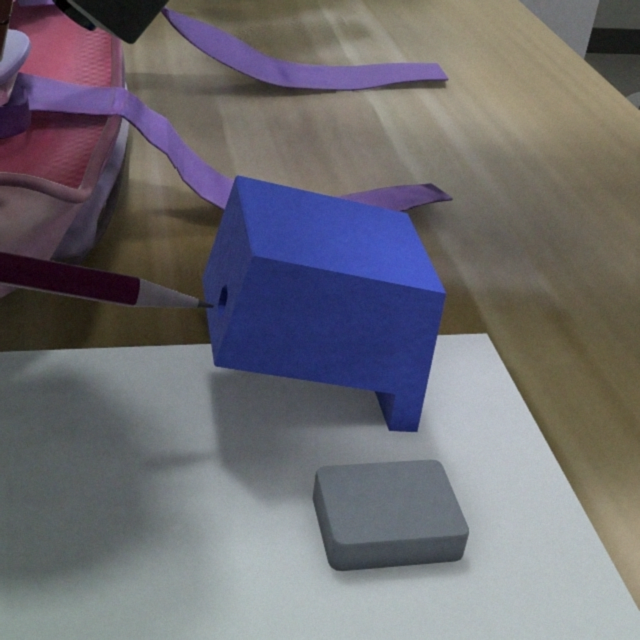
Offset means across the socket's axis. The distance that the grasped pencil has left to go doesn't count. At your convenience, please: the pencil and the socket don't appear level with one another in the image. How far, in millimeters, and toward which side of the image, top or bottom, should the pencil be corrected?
Toward the top, 2 mm
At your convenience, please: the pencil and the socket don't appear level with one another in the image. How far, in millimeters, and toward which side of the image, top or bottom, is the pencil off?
Toward the bottom, 2 mm
